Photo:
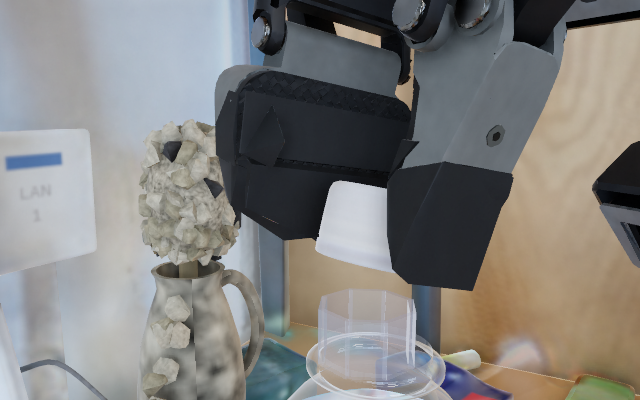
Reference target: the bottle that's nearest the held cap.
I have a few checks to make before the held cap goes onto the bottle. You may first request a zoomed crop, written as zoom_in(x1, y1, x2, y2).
zoom_in(290, 190, 480, 380)
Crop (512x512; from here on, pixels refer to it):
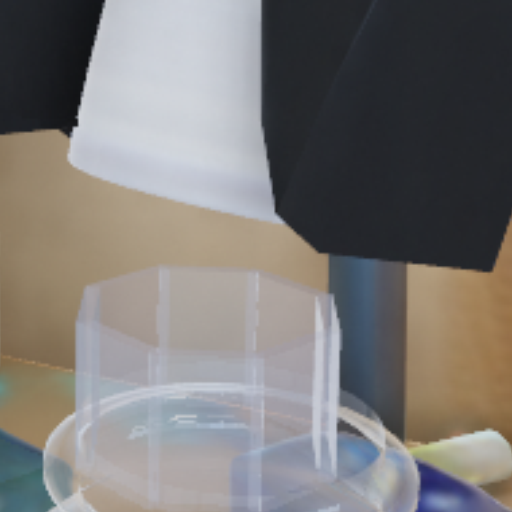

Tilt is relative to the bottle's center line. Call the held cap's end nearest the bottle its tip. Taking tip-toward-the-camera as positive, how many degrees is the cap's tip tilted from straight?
10 degrees

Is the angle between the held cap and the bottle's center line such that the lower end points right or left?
Left

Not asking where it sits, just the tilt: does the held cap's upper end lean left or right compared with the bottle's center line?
Right

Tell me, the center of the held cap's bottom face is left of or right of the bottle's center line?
Right

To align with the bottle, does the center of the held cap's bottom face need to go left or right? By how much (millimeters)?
2 mm left

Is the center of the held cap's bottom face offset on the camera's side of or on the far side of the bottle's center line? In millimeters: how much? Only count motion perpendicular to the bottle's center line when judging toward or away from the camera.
2 mm to the far side

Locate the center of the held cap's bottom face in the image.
(230, 195)

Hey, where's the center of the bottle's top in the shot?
(207, 307)

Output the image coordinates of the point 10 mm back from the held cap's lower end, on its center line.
(253, 86)

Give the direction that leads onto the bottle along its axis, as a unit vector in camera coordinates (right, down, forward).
[-0.01, 0.99, 0.17]

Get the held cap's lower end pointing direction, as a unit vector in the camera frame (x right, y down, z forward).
[-0.21, 0.98, 0.01]

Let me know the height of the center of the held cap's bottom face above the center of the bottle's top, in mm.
10

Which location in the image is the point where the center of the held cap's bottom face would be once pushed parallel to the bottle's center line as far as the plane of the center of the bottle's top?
(227, 301)
